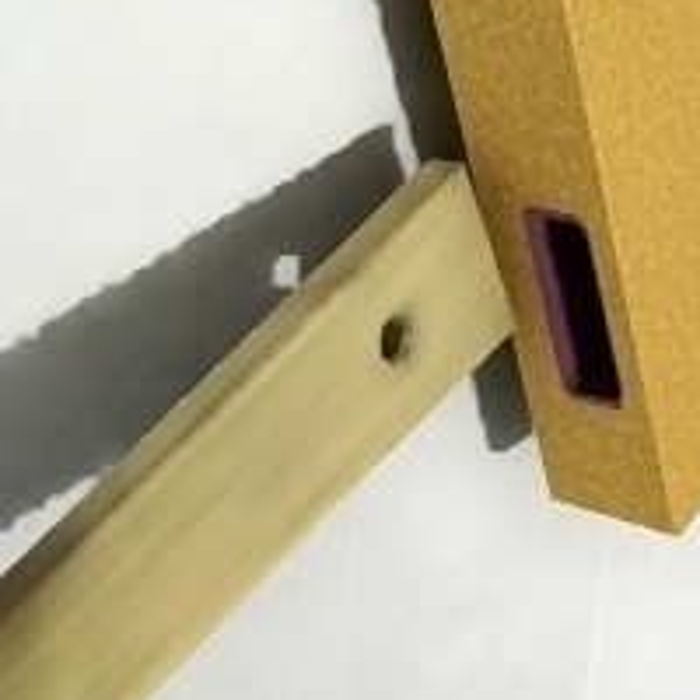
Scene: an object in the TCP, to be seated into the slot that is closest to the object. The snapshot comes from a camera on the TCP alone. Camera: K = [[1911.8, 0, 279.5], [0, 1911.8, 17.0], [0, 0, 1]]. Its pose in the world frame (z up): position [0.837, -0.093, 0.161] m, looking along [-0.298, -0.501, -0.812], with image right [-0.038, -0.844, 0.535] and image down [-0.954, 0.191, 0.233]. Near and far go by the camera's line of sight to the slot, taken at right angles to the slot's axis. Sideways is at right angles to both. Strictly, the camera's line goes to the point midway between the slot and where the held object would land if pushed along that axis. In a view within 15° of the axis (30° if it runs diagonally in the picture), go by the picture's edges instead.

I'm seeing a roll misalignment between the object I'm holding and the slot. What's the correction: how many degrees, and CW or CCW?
3° CW

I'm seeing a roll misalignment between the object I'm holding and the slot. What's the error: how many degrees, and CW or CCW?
3° CCW

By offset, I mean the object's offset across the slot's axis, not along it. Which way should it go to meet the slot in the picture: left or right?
Right

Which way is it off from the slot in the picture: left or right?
Left

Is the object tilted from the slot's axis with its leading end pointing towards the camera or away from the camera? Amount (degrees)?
Towards, 1°

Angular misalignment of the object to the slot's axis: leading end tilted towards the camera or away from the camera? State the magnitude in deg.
Towards, 1°

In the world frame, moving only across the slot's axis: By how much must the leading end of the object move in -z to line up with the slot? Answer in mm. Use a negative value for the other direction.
-10.4

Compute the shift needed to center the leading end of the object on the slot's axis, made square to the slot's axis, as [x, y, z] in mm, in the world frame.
[-8.0, -5.5, 10.4]

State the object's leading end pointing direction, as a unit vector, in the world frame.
[0.25, -0.93, -0.29]

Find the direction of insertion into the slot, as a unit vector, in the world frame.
[0.24, -0.92, -0.31]

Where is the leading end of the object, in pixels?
(476,242)

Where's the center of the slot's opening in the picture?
(574,310)

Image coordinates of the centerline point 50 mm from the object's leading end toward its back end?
(218,500)

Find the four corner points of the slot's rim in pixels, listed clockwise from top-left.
(524,213), (584,224), (623,404), (565,389)

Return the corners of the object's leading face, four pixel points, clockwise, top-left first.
(430,153), (472,159), (521,329), (480,320)

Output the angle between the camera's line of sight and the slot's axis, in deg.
50°

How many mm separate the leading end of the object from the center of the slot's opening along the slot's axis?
2.1 mm

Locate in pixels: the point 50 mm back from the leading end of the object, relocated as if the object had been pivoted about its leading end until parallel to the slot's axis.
(223,499)

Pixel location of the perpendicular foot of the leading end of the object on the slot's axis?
(566,319)

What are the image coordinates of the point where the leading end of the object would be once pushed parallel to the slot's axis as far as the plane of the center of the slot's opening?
(485,233)
